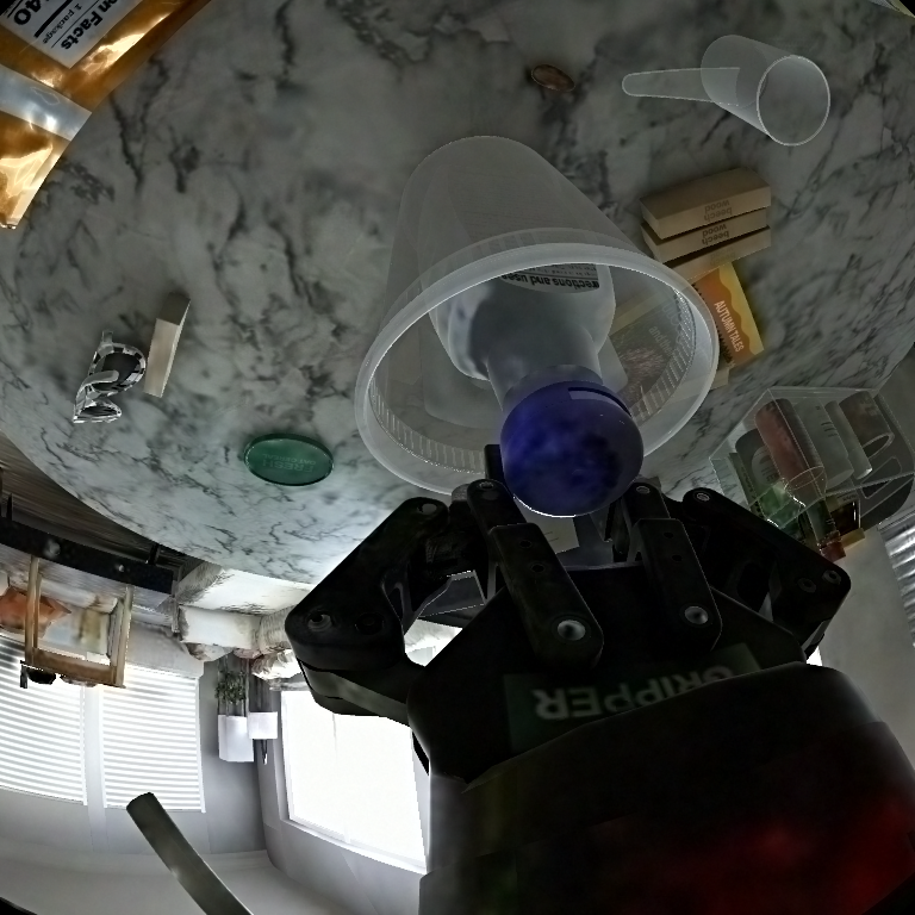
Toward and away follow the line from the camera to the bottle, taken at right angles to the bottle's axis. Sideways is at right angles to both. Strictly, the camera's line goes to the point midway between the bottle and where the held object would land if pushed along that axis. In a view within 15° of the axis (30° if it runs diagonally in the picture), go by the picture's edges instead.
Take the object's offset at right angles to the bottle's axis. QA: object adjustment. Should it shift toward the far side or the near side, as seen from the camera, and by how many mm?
Near side, 9.0 mm
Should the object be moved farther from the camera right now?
No
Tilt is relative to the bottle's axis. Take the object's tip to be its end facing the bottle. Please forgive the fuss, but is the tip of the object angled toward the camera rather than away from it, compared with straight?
No
